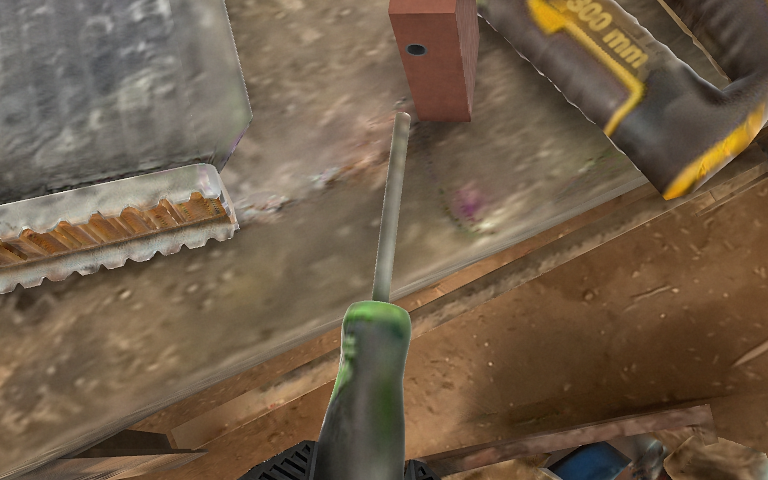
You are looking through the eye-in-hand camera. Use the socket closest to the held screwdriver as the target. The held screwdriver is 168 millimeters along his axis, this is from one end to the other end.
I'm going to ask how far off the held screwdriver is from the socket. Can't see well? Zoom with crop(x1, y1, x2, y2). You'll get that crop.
crop(310, 0, 530, 220)
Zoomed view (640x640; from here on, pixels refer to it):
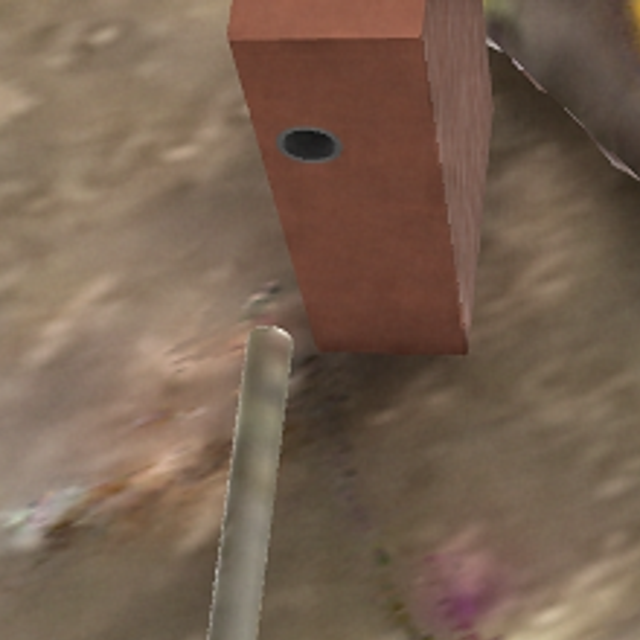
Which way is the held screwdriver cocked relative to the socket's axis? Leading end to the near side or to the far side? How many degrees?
far side, 1 degree
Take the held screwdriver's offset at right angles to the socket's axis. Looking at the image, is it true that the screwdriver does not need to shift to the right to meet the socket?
No
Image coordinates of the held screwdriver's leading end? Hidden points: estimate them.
[271, 334]
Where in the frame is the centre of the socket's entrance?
[309, 145]
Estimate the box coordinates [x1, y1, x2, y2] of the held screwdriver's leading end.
[248, 322, 293, 346]
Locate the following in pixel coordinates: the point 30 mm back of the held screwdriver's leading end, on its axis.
[236, 561]
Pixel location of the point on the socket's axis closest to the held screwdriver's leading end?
[283, 336]
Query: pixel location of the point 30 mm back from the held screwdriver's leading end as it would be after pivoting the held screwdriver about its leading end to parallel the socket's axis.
[239, 563]
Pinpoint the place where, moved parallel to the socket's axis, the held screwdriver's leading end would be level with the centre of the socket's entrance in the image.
[297, 142]
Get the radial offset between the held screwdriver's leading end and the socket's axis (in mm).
1.5 mm
